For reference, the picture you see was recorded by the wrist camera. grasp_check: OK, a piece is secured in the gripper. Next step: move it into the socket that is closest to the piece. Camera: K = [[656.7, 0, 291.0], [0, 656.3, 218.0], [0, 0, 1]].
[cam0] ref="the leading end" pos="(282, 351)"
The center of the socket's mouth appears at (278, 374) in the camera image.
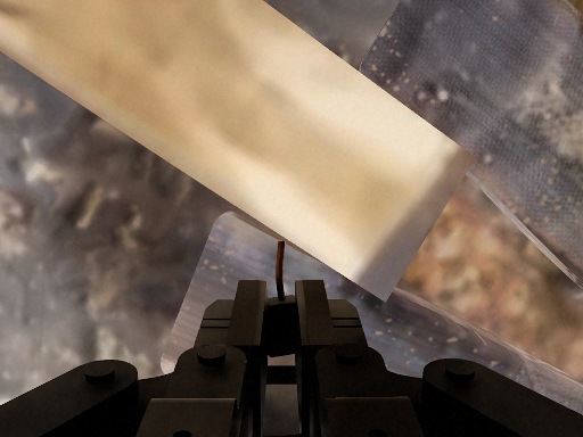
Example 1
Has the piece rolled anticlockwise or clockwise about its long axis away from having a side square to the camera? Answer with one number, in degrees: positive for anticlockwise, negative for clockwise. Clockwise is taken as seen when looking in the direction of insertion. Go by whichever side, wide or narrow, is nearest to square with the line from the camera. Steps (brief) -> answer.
Across its leading end, its midline runs from (266, 354) to (297, 349)
Square to the camera, that would run from (266, 351) to (298, 351)
So it's rolled about 18° anticlockwise
Answer: 18
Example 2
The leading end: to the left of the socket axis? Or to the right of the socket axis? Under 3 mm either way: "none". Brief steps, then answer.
Leading end at (282, 351), socket at (278, 374)
Gap along the axis ≈ 6.8 mm
Pushed straight in, it lands at (282, 374)
Its miss has a component of 4.5 px to the right
Scale that way ≈ 3.95 px/mm
Offset = 4.5 / 3.95 = 1.1 mm
Answer: none
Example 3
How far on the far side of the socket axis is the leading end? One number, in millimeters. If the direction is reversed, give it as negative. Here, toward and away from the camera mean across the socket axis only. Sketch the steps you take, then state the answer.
Leading end at (282, 351), socket at (278, 374)
Gap along the axis ≈ 6.8 mm
Pushed straight in, it lands at (282, 374)
Its miss has a component of 0.0 px further from the camera
Scale that way ≈ 2.31 px/mm
Offset = 0.0 / 2.31 = 0.0 mm
Answer: 0.0
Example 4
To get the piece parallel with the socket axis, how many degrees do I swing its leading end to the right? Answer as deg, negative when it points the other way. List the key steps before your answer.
Leading end at (282, 351)
20 mm back along its center line: (281, 276)
If it were straight, that would be at (281, 279)
The difference has a component of 1.0 px to the right
At about 4.18 px/mm, that's 1.0 / 4.18 = 0.2 mm
Its back end leans asin(0.2 / 20) = 1° that way, so its leading end points to the left
Answer: 1
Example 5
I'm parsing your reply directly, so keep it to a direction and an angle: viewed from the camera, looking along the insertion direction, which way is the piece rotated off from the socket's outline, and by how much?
counterclockwise 19°
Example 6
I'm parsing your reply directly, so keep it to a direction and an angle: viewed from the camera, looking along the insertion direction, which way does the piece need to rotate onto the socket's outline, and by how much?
clockwise 19°
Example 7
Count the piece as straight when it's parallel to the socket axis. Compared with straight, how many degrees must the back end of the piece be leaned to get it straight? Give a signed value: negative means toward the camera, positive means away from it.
-5°
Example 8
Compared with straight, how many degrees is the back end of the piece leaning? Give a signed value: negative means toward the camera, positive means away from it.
+5°
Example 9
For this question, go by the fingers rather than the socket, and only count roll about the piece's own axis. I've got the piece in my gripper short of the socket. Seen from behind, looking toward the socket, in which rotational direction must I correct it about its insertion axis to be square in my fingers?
Clockwise
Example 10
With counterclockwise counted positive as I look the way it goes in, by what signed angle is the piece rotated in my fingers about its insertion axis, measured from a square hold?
18°
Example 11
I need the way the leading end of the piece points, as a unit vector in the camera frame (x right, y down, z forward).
[0.00, 0.96, 0.28]
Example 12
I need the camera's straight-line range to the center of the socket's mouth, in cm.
17.1 cm
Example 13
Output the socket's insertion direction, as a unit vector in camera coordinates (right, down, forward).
[0.01, 0.93, 0.36]
